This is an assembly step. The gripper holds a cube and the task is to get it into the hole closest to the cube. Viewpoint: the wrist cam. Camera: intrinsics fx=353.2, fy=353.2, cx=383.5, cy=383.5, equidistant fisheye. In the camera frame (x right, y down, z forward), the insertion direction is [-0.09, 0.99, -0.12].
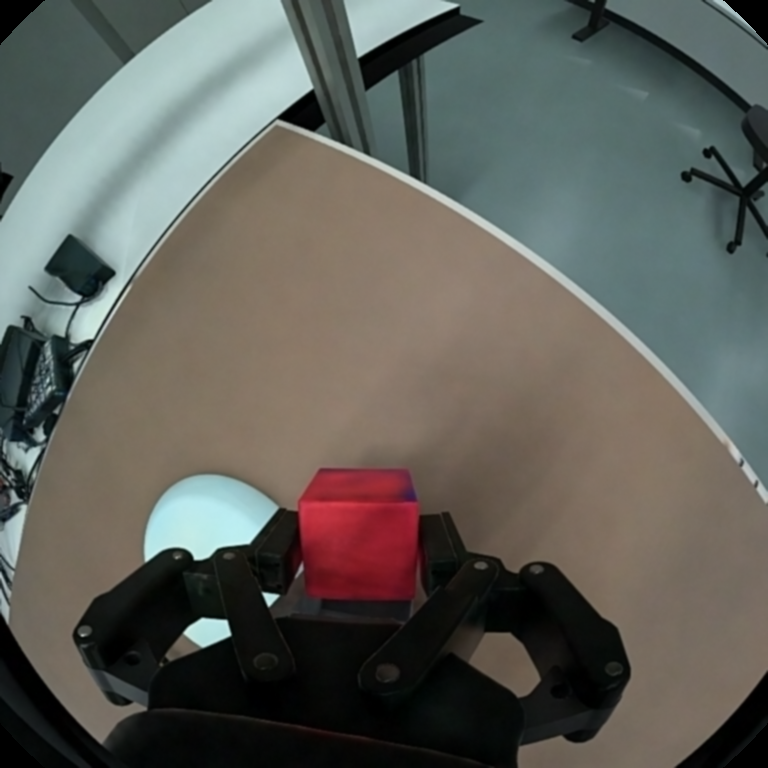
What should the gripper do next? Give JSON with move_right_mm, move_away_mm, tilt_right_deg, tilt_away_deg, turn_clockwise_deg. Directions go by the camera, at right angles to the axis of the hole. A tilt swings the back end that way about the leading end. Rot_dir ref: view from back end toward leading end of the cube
{"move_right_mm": -0.5, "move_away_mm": -7.2, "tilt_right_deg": 6, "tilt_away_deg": 9, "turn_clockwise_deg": 7}
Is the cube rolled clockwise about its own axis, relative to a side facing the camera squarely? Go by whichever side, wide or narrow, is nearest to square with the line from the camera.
yes
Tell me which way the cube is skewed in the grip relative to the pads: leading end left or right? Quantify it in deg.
0.0°
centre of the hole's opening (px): (359, 596)
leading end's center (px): (363, 572)
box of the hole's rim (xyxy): [290, 568, 414, 630]
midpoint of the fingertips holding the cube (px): (364, 525)
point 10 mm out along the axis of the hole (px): (361, 578)
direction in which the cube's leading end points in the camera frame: [0.00, 1.00, 0.03]
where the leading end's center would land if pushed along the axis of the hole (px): (361, 590)
